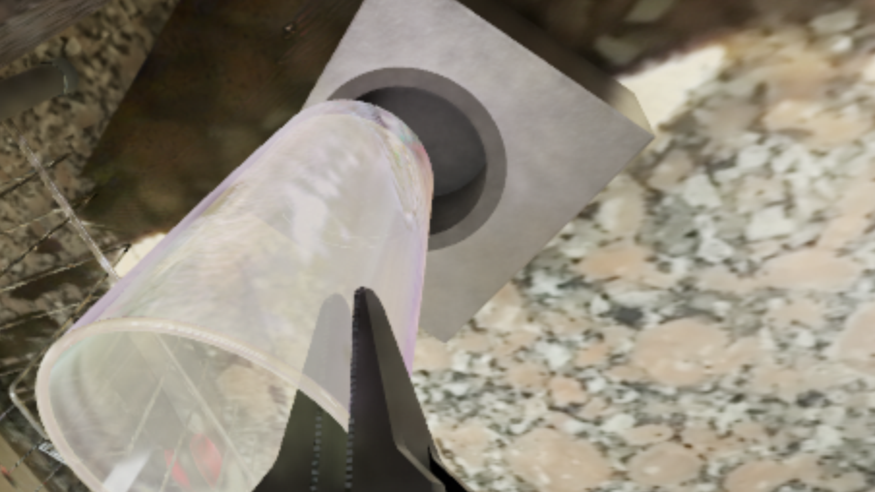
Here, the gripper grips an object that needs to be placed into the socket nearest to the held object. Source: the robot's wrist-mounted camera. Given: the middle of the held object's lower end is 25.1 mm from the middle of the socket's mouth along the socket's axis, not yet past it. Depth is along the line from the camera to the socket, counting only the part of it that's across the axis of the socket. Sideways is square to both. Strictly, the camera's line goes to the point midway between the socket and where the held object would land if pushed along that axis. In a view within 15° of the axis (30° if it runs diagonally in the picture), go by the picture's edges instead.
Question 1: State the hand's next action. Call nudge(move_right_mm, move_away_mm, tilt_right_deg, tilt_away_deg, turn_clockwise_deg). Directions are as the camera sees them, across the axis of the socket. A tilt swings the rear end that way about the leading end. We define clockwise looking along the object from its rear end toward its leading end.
nudge(14.2, 0.7, -3, -3, 0)
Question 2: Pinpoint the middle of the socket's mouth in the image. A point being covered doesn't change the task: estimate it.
[402, 166]
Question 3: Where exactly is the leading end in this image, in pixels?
[352, 173]
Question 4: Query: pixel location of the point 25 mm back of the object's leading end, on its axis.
[332, 213]
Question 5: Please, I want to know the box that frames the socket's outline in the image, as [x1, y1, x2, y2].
[324, 86, 486, 236]
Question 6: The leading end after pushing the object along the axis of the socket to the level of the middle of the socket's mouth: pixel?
[370, 146]
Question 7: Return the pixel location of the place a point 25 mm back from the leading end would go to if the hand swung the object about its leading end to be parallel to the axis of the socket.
[329, 208]
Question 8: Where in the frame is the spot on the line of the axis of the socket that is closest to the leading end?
[388, 196]
